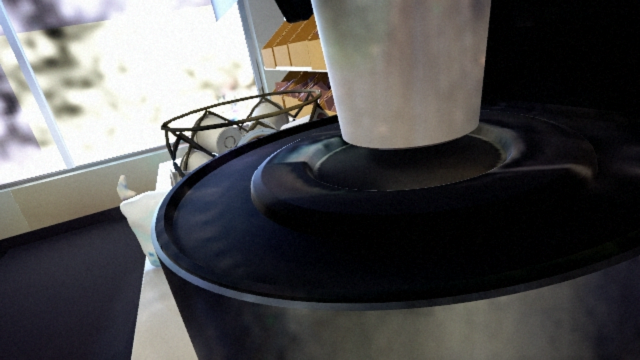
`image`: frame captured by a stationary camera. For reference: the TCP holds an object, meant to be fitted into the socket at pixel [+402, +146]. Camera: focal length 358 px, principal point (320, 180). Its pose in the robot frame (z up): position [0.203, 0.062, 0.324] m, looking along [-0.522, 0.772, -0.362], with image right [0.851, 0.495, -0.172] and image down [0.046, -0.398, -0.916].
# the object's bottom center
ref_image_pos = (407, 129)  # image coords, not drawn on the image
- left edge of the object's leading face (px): (343, 136)
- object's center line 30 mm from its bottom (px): (399, 14)
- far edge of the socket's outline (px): (401, 121)
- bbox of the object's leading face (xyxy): [342, 113, 478, 151]
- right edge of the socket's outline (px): (512, 134)
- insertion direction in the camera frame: [0.17, 0.92, 0.36]
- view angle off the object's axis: 75°
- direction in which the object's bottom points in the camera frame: [0.16, 0.92, 0.36]
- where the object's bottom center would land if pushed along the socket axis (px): (408, 139)
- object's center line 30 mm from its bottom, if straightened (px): (397, 15)
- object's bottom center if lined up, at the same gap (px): (401, 136)
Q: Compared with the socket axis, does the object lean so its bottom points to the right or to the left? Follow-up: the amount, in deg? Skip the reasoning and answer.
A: left, 1°
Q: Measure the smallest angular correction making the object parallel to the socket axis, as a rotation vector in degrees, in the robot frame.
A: [0, -1, 0]
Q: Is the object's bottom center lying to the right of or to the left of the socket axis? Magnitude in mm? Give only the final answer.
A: right, 1.7 mm
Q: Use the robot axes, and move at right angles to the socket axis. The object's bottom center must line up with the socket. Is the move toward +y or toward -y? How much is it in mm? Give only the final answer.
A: -y, 5.8 mm
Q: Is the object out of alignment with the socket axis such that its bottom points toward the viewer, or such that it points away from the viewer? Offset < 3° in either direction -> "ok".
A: ok
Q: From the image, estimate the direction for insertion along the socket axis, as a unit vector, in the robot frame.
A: [0.00, 0.00, -1.00]
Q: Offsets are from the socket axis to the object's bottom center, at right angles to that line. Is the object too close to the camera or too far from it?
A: Too far
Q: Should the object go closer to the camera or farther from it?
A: Closer
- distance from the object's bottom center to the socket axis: 5.8 mm
